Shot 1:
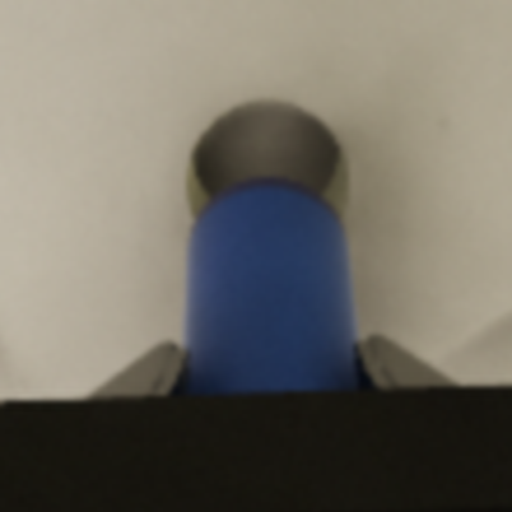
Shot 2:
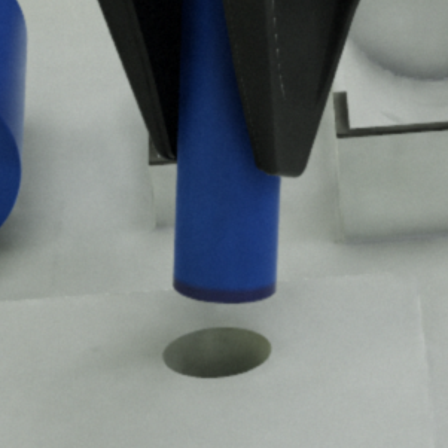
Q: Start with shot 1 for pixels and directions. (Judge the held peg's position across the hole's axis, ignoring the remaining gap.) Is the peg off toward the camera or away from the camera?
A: away from the camera
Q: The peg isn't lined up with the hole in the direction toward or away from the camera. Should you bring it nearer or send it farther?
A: Nearer
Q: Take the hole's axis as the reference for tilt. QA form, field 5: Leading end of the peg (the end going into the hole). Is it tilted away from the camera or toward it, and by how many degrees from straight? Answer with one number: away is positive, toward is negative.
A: -13°
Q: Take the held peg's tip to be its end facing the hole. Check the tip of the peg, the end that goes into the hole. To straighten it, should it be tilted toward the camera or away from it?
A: Away from it
